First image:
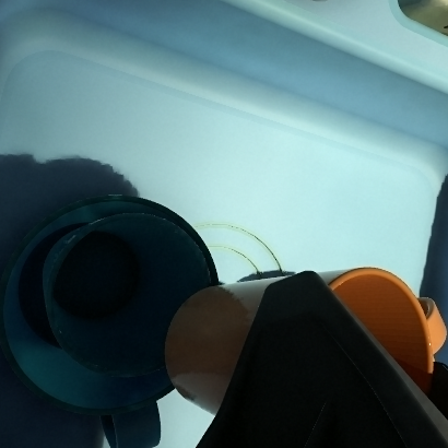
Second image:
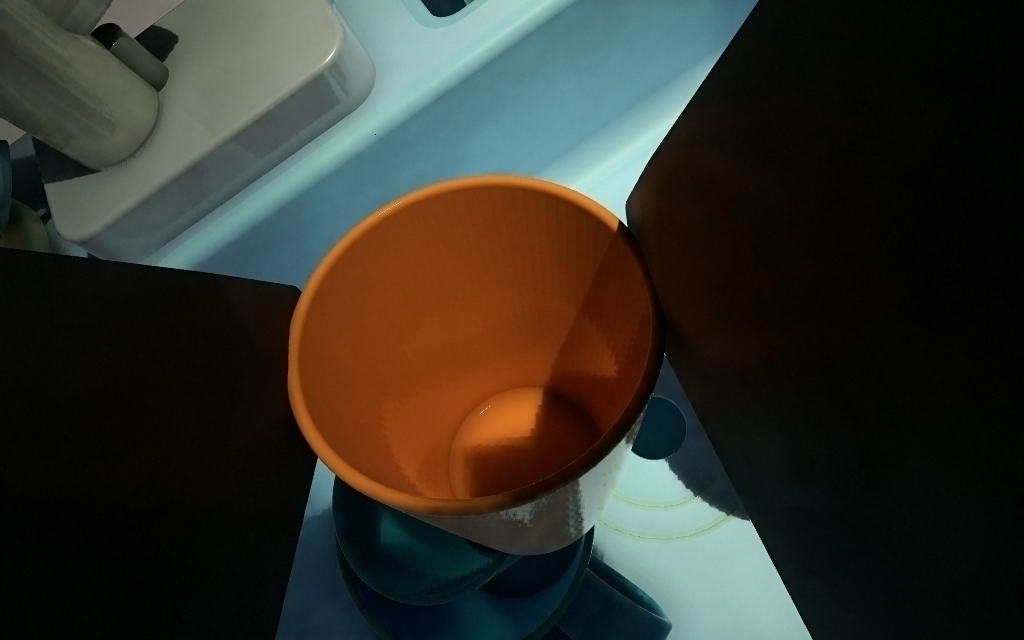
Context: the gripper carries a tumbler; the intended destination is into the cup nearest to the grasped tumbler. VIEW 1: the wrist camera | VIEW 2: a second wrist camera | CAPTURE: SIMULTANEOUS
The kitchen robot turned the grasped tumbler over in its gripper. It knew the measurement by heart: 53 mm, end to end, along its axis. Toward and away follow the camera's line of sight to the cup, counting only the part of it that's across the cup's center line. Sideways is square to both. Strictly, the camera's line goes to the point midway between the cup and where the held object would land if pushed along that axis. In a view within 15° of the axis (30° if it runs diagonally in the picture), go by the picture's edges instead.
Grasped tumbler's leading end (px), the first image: [215, 345]
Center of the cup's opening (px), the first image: [134, 295]
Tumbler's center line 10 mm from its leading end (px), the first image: [238, 349]
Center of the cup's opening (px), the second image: [424, 491]
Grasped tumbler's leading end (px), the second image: [529, 467]
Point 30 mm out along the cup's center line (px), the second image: [344, 482]
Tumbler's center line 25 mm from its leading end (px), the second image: [507, 414]
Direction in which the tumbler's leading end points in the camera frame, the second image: [0.15, 0.50, 0.85]
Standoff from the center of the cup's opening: 6.4 mm
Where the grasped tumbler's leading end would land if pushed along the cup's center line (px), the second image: [537, 469]
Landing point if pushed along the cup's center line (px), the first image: [206, 340]
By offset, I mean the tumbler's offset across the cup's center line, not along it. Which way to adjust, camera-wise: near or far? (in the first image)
Near.
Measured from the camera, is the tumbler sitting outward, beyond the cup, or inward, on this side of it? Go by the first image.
Outward
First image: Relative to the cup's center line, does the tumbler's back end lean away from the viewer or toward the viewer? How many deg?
Away, 10°
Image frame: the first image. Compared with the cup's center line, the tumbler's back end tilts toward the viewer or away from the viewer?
Away
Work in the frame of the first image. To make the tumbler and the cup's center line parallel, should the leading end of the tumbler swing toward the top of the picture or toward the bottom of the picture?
Up
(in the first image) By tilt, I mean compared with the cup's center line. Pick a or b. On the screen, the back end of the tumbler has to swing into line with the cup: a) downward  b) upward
a
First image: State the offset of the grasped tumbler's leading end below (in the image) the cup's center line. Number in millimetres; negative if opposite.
1.3
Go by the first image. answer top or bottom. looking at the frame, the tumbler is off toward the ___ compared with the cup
bottom
